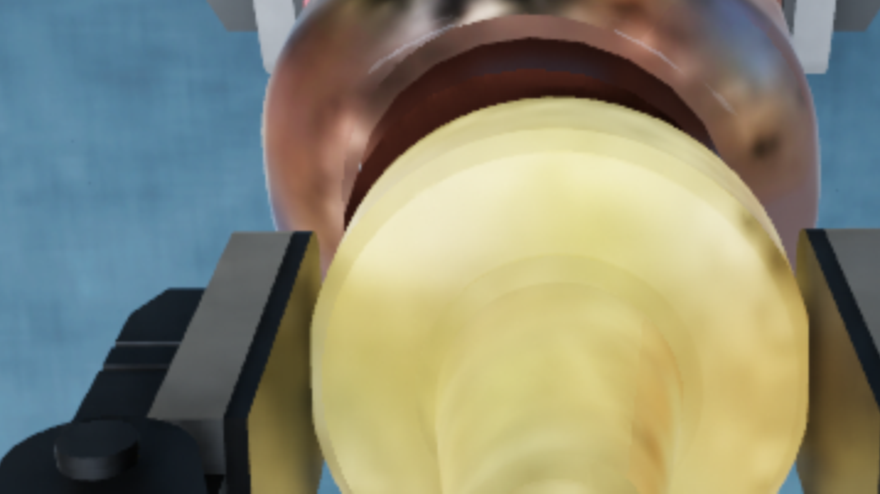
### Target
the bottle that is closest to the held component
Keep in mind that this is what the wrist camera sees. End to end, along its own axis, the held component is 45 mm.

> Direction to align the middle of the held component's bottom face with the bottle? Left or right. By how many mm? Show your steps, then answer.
Leading end at (559, 326), bottle at (538, 256)
Gap along the axis ≈ 7.6 mm
Pushed straight on, it lands at (559, 287)
Its miss has a component of 21.4 px right
Scale that way ≈ 10.8 px/mm
Offset = 21.4 / 10.8 = 2.0 mm
Answer: 2.0 mm left
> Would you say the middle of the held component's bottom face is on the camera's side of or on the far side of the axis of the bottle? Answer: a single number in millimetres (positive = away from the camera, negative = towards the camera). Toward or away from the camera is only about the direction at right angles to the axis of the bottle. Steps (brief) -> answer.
Leading end at (559, 326), bottle at (538, 256)
Gap along the axis ≈ 7.6 mm
Pushed straight on, it lands at (559, 287)
Its miss has a component of 30.8 px away from the camera
Scale that way ≈ 9.77 px/mm
Offset = 30.8 / 9.77 = 3.2 mm
Answer: 3.2
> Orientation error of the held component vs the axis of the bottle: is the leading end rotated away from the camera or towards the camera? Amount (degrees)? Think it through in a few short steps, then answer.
If it were straight, the held component would be seen about 28° from end-on
It's seen about 17° from end-on
Its tail end leans 28 - 17 = 11° towards the camera, so its leading end points away from the camera
Answer: 11 deg away
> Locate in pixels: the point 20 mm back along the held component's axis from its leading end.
(559, 403)
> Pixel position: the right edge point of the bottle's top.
(738, 259)
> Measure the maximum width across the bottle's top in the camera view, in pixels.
396
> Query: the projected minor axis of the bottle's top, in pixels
353
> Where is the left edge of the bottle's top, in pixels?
(339, 253)
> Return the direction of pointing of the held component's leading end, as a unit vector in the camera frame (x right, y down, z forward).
[0.00, -0.15, 0.99]
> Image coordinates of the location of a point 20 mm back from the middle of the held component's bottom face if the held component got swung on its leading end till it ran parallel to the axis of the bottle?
(559, 446)
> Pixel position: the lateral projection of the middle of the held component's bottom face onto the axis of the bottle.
(537, 294)
